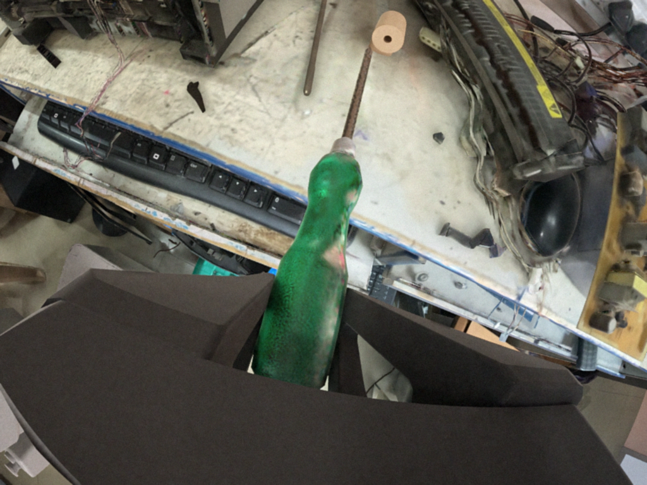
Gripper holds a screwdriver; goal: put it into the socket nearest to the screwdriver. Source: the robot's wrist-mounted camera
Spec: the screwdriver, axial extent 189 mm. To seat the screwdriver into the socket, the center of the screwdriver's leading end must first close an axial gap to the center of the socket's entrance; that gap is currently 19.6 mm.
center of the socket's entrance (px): [387, 39]
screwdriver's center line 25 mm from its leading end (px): [365, 66]
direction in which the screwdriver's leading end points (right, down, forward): [0.21, -0.89, 0.41]
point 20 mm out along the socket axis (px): [384, 48]
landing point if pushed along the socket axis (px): [373, 38]

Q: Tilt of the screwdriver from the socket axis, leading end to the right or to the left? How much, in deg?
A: 4° left

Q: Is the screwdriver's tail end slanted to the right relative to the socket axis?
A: yes

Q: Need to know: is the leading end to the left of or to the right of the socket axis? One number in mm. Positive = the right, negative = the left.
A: -9.1

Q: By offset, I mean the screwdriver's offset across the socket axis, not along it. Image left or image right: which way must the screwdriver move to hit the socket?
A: Image right

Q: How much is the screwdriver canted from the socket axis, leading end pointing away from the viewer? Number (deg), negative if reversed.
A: -5

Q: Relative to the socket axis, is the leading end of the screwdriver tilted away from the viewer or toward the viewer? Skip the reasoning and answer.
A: toward

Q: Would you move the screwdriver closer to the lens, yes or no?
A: Yes
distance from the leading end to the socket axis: 9.7 mm
